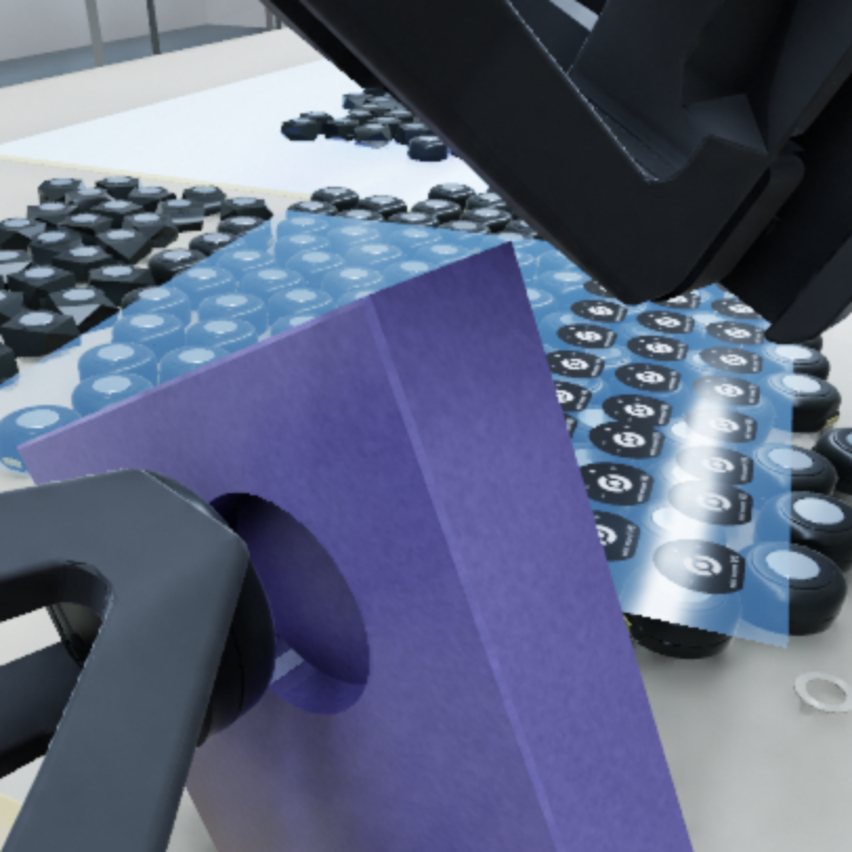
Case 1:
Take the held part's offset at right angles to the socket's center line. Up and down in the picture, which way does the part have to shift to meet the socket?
Down
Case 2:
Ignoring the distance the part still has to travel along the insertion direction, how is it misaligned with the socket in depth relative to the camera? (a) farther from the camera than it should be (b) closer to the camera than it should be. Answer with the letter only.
b
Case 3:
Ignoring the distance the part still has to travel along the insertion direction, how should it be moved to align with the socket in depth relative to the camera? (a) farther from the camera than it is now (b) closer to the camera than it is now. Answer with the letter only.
a
